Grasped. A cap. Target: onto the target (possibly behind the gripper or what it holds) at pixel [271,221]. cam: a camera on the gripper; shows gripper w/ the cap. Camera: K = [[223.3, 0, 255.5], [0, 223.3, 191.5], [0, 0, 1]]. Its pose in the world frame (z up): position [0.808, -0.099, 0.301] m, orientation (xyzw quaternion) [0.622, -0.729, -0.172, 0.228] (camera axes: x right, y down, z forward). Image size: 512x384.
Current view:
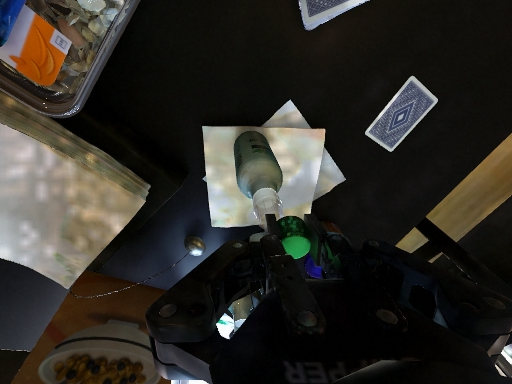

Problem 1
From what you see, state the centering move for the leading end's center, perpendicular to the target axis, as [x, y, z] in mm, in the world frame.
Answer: [2.3, 11.2, 0.0]
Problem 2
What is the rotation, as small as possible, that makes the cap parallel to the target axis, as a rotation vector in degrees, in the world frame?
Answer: [3, -1, 0]
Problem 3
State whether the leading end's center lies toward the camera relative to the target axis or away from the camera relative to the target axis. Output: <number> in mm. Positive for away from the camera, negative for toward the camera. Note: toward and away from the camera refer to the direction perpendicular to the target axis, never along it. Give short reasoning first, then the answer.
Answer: Leading end at [288, 228], target at [271, 221]
Gap along the axis ≈ 8.7 mm
Pushed straight on, it lands at [286, 221]
Its miss has a component of 4.0 px away from the camera
Scale that way ≈ 0.96 px/mm
Offset = 4.0 / 0.96 = 4.2 mm
Final answer: 4.2
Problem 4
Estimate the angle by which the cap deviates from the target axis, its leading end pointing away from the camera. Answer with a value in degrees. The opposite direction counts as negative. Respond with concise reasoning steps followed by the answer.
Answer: Leading end at [288, 228]
10 mm back along its center line: [291, 237]
If it were straight, that would be at [292, 237]
The difference has a component of 0.3 px toward the camera
At about 0.99 px/mm, that's 0.3 / 0.99 = 0.3 mm
Its tail end leans asin(0.3 / 10) = 2° that way, so its leading end points away from the camera
Final answer: 2
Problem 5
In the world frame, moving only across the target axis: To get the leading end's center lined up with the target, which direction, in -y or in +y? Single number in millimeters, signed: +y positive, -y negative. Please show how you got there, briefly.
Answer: Move right ≈ -10.6 mm, along [0.17, -0.99, 0.00]
Move away from the camera ≈ -4.2 mm, along [-0.99, -0.17, 0.00]
y: -10.6 × -0.99 + -4.2 × -0.17 = 11.2 mm
Final answer: 11.2
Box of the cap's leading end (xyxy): [272, 215, 305, 240]
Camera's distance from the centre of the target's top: 17.6 cm
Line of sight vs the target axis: 41 degrees
